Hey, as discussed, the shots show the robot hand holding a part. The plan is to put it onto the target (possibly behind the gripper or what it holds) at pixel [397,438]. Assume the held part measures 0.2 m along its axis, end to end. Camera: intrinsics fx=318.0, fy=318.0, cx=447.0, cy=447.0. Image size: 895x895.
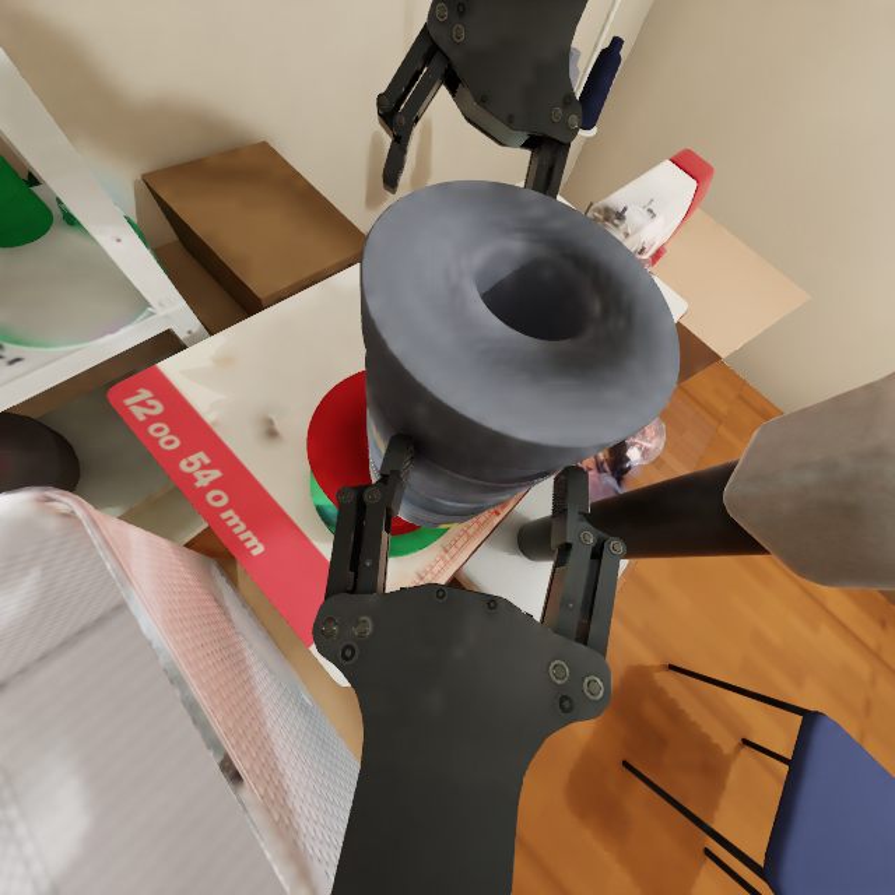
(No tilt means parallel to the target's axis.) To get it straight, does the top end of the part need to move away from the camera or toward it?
Toward
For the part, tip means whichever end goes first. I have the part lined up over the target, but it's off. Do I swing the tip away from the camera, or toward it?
Away from the camera.
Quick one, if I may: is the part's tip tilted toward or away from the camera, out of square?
Toward
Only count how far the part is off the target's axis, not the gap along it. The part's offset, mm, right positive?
42.7 mm
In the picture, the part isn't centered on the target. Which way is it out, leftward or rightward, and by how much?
Rightward, 42.7 mm
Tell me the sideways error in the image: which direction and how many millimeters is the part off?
Right, 42.7 mm
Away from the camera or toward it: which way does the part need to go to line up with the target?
away
